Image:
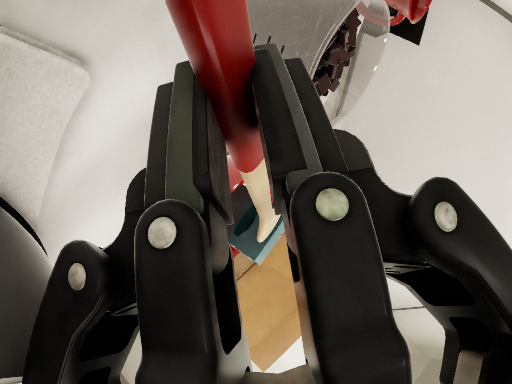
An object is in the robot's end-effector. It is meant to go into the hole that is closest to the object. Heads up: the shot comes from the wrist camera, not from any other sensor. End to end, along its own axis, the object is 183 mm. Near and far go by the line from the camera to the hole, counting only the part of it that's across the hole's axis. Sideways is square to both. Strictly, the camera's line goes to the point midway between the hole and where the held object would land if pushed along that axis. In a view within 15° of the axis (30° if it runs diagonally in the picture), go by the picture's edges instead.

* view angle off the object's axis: 13°
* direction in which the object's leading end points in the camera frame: [0.11, 0.37, 0.92]
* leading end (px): (270, 229)
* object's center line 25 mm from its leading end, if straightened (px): (268, 221)

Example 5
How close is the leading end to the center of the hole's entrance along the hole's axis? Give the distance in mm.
Can't tell exactly from this far: roughly 3 to 26 mm. A closer look would settle it.

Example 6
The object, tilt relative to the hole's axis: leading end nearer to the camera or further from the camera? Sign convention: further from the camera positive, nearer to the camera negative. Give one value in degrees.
1

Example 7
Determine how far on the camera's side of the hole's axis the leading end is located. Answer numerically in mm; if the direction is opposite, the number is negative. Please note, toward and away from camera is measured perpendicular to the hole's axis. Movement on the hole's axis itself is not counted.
21.2
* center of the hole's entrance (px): (246, 220)
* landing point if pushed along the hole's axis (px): (271, 234)
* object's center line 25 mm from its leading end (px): (268, 222)

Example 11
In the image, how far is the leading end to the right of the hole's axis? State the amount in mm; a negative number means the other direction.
15.7

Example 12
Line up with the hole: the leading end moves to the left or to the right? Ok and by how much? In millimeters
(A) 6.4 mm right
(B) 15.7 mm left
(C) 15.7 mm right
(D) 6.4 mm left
B
